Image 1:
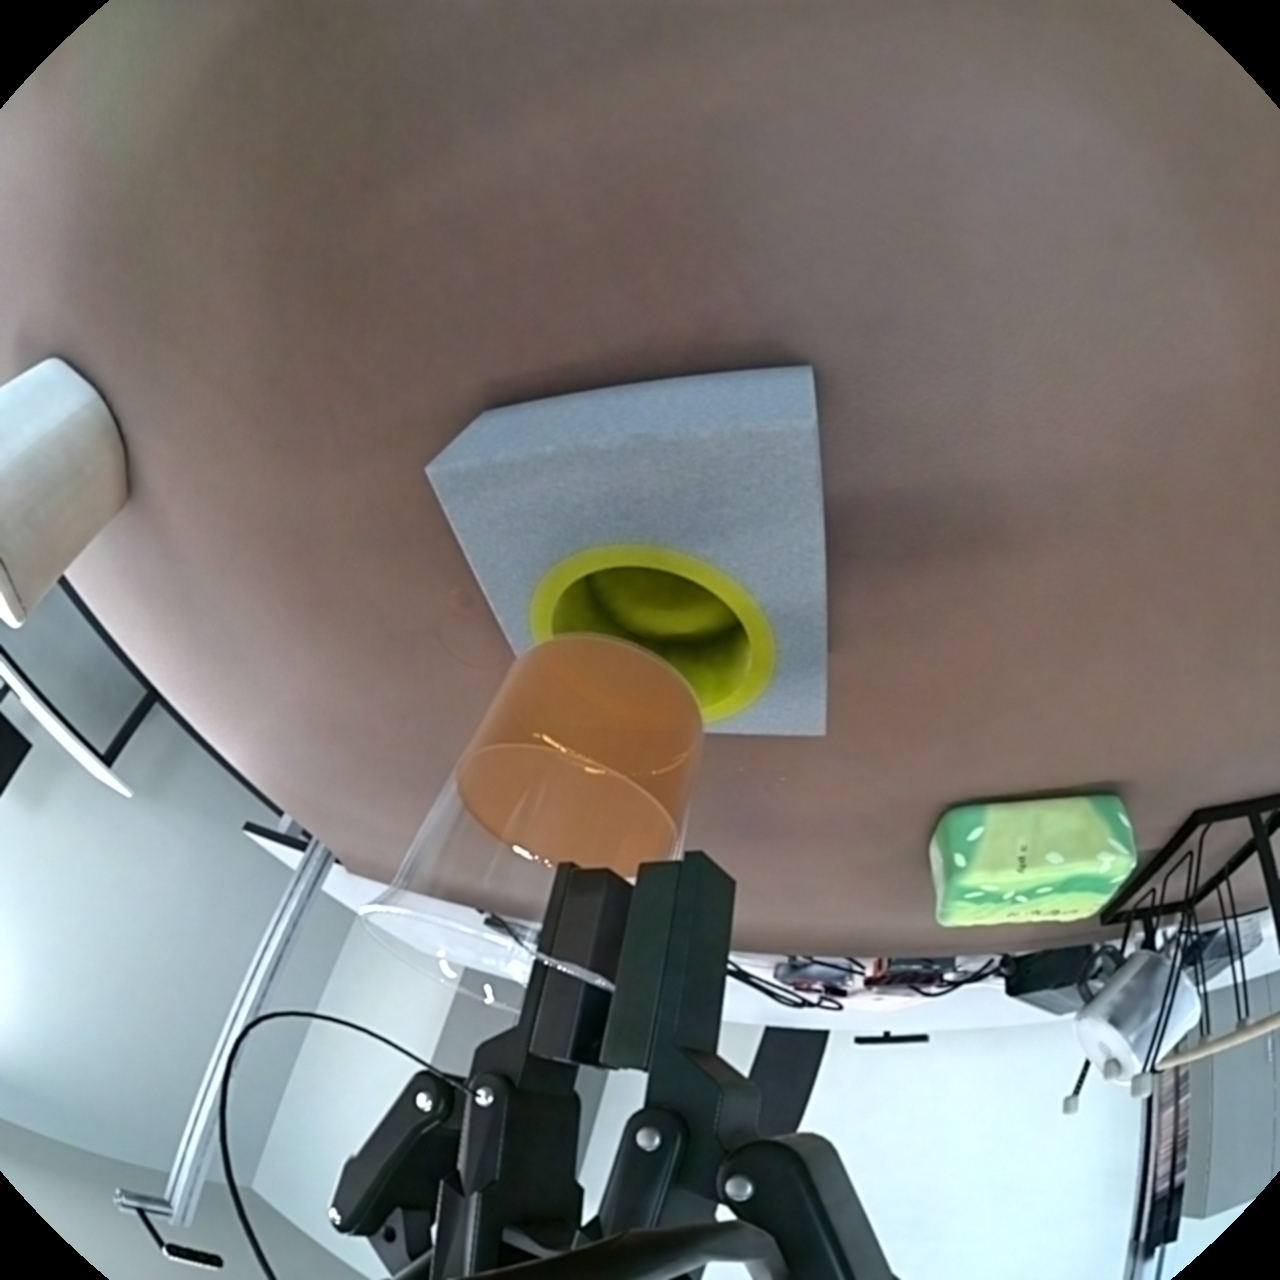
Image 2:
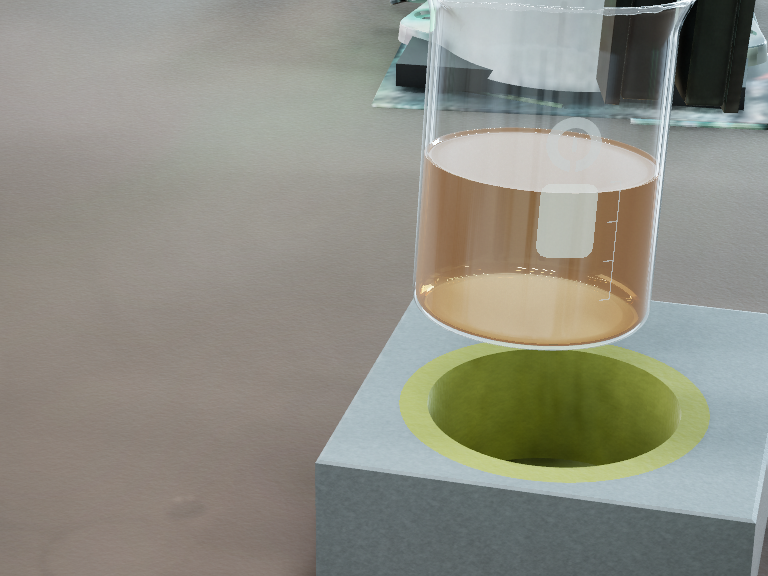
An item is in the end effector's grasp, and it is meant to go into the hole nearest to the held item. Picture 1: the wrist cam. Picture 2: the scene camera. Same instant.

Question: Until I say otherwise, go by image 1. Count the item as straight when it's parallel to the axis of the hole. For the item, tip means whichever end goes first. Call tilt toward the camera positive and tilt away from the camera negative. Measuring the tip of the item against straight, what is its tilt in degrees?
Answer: -6°
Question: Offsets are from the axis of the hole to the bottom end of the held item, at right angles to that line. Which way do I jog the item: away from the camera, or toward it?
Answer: toward
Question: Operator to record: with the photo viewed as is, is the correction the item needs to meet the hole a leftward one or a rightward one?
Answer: Rightward
